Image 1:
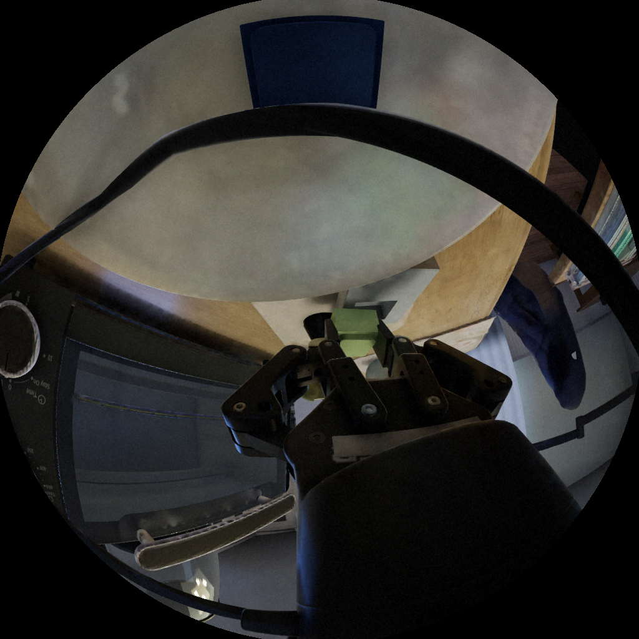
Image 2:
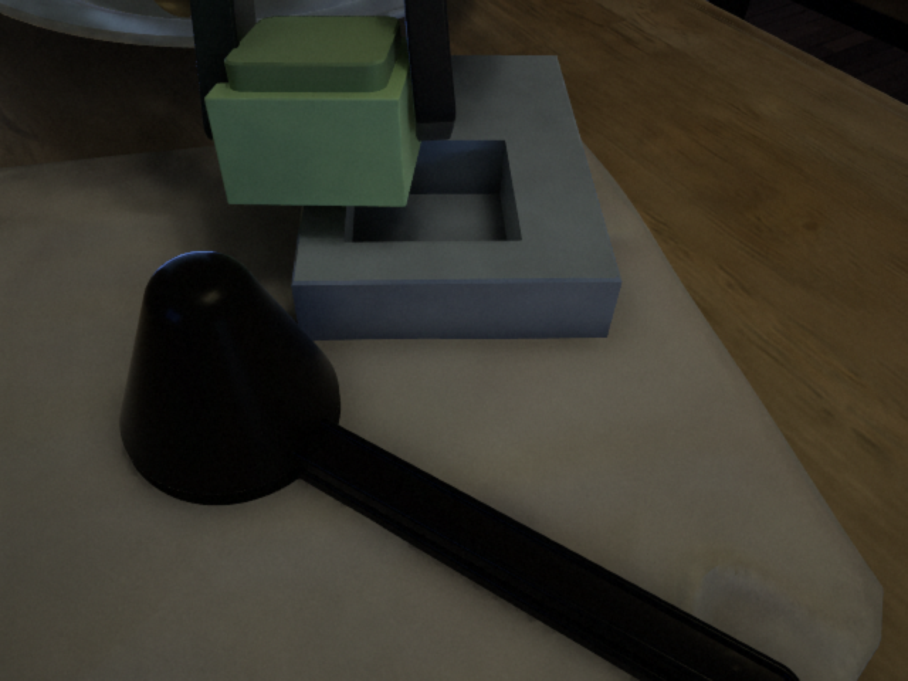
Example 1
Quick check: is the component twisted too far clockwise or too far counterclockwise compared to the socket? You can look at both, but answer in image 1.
clockwise
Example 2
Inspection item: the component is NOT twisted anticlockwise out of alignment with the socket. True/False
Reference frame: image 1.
True
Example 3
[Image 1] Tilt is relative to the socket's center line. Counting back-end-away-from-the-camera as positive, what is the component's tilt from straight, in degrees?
-10 degrees
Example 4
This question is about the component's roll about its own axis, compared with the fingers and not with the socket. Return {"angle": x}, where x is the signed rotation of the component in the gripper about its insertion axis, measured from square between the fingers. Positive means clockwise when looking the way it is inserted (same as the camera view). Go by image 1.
{"angle": 8}
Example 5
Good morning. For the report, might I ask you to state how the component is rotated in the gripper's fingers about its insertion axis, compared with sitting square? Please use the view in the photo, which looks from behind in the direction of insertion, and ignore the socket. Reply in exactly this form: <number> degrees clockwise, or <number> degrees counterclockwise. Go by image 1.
8 degrees clockwise
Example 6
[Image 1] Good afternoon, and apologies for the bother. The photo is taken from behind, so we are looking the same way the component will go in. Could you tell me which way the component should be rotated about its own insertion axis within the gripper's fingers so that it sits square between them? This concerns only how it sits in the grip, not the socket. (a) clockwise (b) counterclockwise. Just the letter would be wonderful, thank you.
b
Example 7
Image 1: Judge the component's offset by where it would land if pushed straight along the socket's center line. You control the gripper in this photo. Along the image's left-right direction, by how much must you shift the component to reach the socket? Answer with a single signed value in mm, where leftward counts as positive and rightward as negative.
-18.5 mm
